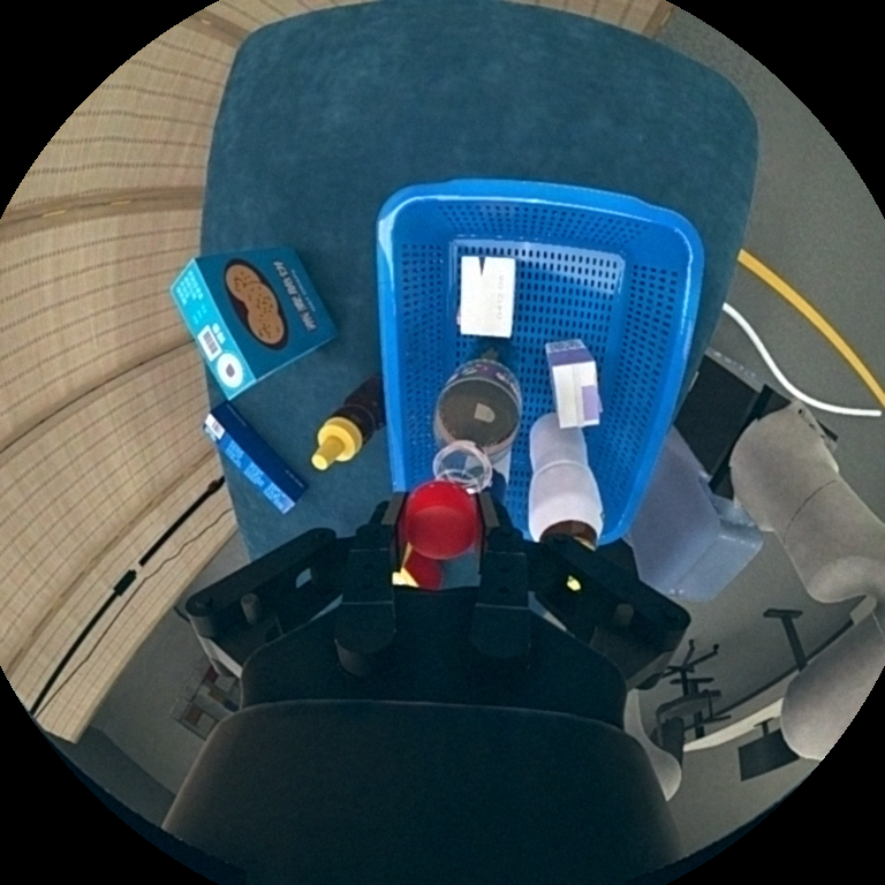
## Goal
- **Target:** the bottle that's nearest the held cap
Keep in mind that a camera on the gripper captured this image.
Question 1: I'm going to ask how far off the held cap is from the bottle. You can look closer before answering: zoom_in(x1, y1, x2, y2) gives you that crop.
zoom_in(360, 420, 510, 570)
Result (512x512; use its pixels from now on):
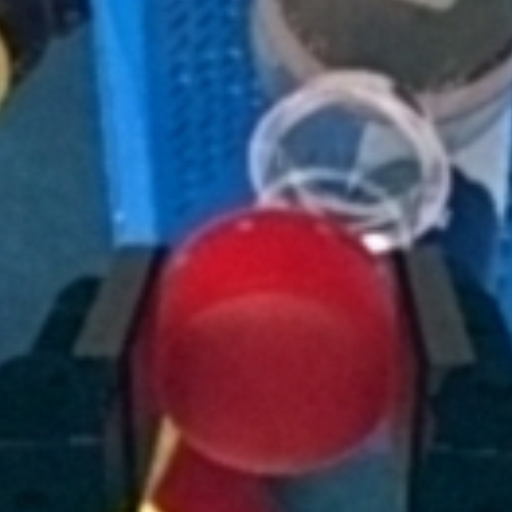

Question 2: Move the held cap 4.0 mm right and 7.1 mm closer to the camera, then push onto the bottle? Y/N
No. That move goes the wrong way. Tilt the held cap's rear end 9.3° left and 11.7° farther from the camera, pivoting on its leading end. Move the held cap 4.0 mm right and 7.1 mm farther from the camera. Then guide it straight on.
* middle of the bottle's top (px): (330,235)
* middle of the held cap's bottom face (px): (277,309)
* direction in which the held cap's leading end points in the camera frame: [0.01, -0.37, 0.93]
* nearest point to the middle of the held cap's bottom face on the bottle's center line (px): (294,354)
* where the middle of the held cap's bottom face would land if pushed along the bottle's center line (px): (315,192)
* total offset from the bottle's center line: 8.2 mm
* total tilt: 14.9°
